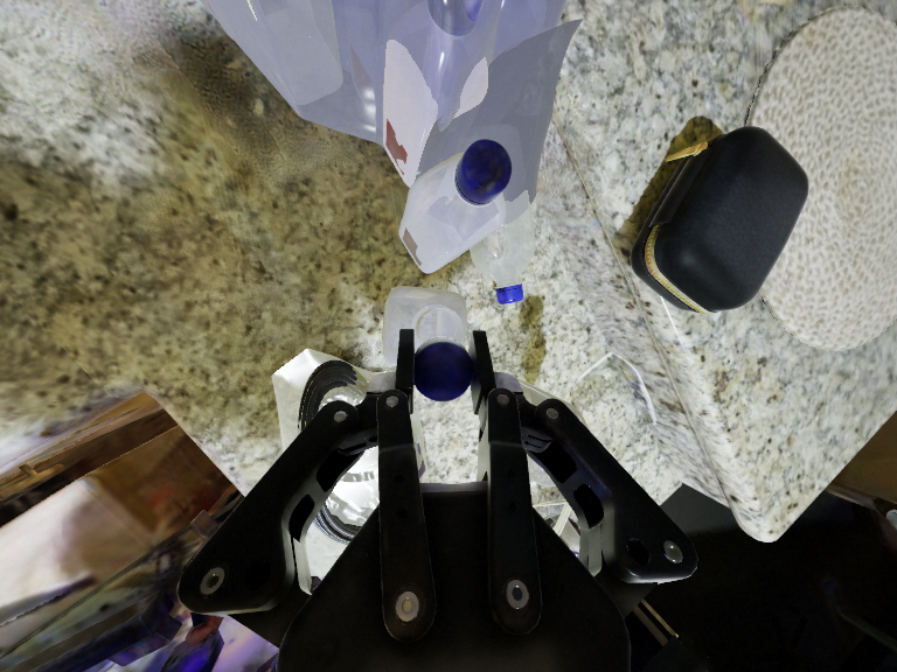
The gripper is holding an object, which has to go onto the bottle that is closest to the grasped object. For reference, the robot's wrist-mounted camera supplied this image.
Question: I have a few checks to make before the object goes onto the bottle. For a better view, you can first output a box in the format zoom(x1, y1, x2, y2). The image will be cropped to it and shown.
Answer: zoom(340, 250, 520, 430)
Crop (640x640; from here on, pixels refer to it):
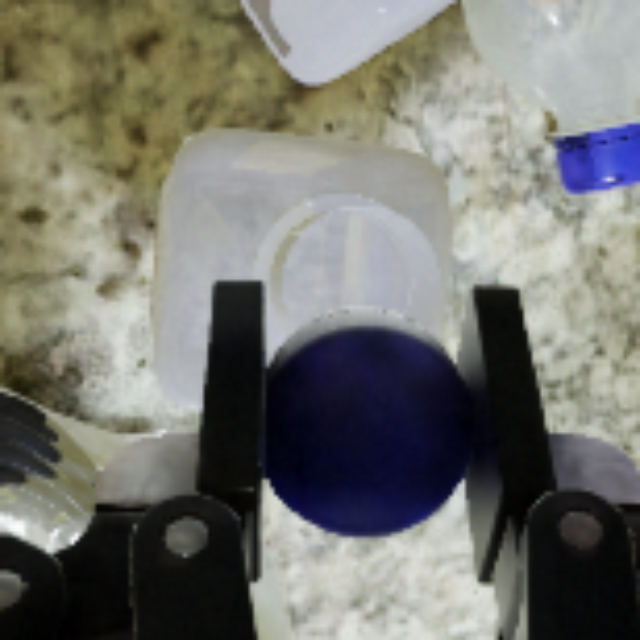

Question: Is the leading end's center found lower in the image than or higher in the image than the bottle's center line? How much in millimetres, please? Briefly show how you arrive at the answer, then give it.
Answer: Leading end at (360, 405), bottle at (362, 286)
Gap along the axis ≈ 9.1 mm
Pushed straight on, it lands at (347, 395)
Its miss has a component of 109.1 px toward the bottom of the picture
Scale that way ≈ 6.15 px/mm
Offset = 109.1 / 6.15 = 17.7 mm
So: 17.7 mm lower

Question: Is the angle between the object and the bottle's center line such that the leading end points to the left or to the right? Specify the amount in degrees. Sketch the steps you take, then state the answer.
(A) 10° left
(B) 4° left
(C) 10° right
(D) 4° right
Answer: Leading end at (360, 405)
20 mm back along its center line: (368, 445)
If it were straight, that would be at (393, 430)
The difference has a component of 24.8 px to the left
At about 7.33 px/mm, that's 24.8 / 7.33 = 3.4 mm
Its back end leans asin(3.4 / 20) = 10° that way, so its leading end points to the right
So: C

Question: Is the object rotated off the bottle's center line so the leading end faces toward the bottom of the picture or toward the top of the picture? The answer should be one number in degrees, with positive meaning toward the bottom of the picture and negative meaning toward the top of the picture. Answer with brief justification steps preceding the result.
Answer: Leading end at (360, 405)
20 mm back along its center line: (368, 445)
If it were straight, that would be at (393, 430)
The difference has a component of 13.9 px toward the bottom of the picture
At about 7.4 px/mm, that's 13.9 / 7.4 = 1.9 mm
Its back end leans asin(1.9 / 20) = 5° that way, so its leading end points toward the top of the picture
So: -5
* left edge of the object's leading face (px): (257, 404)
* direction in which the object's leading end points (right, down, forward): [-0.08, -0.17, 0.98]
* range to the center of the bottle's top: 15.9 cm
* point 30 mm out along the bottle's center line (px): (413, 298)
